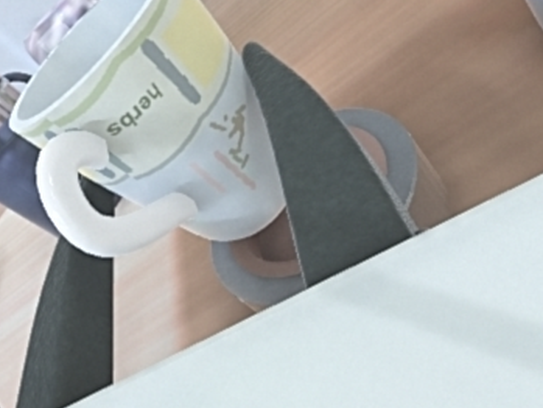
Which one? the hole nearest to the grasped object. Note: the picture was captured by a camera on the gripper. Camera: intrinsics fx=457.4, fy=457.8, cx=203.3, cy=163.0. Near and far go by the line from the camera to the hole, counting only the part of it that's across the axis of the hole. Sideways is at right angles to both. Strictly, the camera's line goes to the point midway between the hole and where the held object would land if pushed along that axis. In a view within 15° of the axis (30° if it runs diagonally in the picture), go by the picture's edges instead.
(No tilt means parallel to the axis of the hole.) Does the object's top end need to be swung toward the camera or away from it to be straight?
The top end needs to be swung away from the camera.
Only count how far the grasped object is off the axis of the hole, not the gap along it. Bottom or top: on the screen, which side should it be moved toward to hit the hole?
top
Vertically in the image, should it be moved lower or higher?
Higher
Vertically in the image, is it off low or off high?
Low
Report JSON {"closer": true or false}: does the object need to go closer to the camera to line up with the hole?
{"closer": true}
